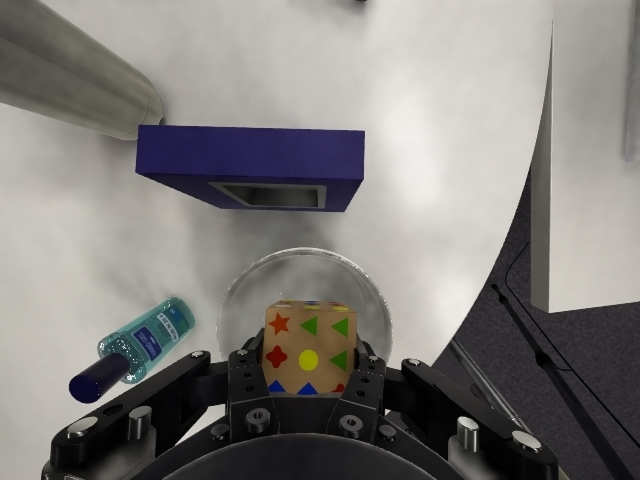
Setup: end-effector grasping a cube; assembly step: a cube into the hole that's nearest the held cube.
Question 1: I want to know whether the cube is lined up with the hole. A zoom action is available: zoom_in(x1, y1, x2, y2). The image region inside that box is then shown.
zoom_in(180, 110, 470, 400)
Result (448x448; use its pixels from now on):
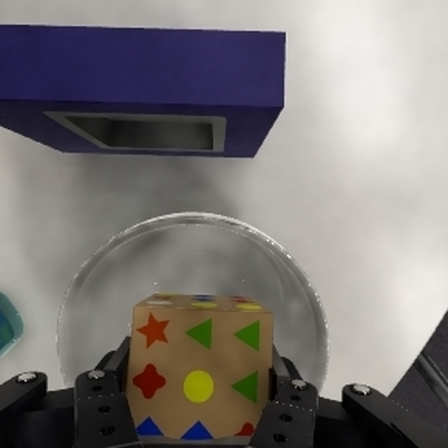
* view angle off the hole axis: 77°
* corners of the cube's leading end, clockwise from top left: (132, 304), (153, 291), (253, 295), (273, 308)
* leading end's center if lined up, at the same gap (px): (144, 297)
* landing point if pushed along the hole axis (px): (208, 138)
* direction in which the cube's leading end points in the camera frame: [0.03, -0.99, 0.17]
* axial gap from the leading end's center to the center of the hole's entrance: 74.0 mm
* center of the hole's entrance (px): (150, 136)
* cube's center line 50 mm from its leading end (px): (198, 418)

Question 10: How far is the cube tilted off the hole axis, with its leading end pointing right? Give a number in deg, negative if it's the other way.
1
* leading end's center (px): (203, 298)

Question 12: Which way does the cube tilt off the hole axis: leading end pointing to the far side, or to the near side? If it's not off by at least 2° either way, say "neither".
far side

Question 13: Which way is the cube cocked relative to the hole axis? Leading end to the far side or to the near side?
far side
